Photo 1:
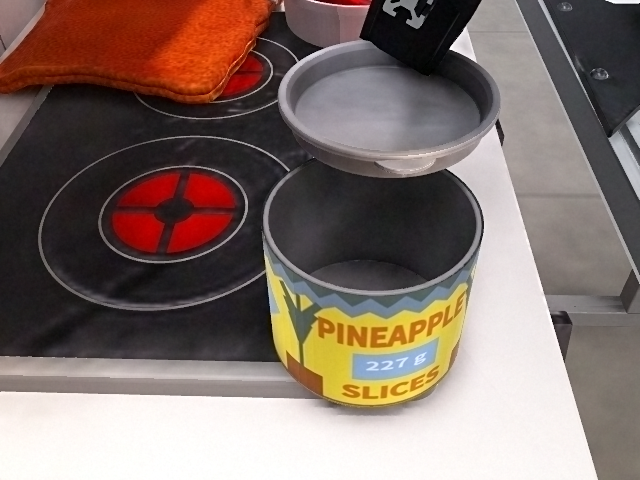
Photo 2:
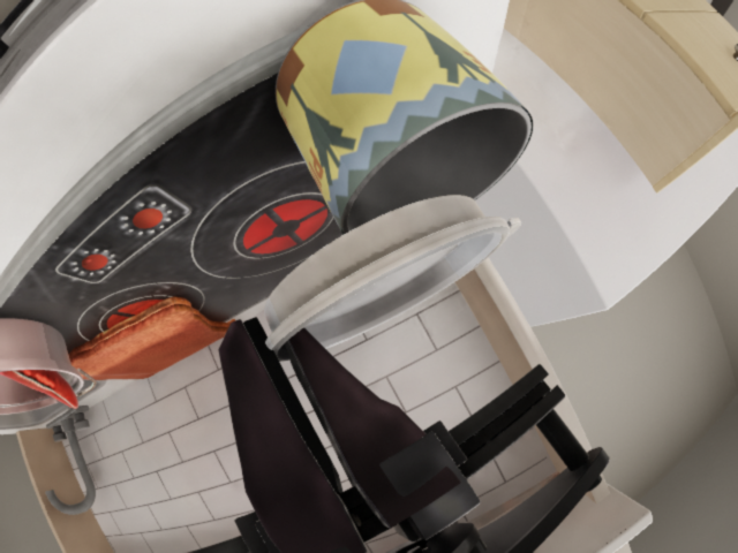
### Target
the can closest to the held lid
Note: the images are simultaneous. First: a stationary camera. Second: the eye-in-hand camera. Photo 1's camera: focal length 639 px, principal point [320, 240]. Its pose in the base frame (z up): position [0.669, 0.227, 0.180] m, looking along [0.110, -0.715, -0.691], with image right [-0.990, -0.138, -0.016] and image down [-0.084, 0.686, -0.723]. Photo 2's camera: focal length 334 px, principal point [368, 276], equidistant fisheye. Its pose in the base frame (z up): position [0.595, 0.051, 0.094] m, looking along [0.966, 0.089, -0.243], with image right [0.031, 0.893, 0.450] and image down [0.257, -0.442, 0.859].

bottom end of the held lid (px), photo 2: [374, 267]
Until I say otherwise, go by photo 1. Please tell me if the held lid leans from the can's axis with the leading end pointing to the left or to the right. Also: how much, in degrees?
0°
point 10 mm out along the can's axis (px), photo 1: [372, 185]
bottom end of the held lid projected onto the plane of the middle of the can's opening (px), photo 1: [384, 154]
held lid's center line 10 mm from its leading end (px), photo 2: [394, 303]
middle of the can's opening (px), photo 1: [371, 213]
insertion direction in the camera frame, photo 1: [0.02, 0.72, 0.69]
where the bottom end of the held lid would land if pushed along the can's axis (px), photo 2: [351, 223]
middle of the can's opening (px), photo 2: [443, 184]
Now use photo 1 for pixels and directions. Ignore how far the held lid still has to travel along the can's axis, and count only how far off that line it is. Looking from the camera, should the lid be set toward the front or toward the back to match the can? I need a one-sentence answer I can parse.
It should be set toward the front.
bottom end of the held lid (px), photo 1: [386, 118]
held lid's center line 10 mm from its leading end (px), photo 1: [388, 89]
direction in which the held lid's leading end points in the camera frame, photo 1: [0.02, 0.72, 0.69]
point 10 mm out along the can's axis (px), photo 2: [462, 213]
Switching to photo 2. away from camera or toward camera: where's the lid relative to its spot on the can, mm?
toward camera, 10 mm
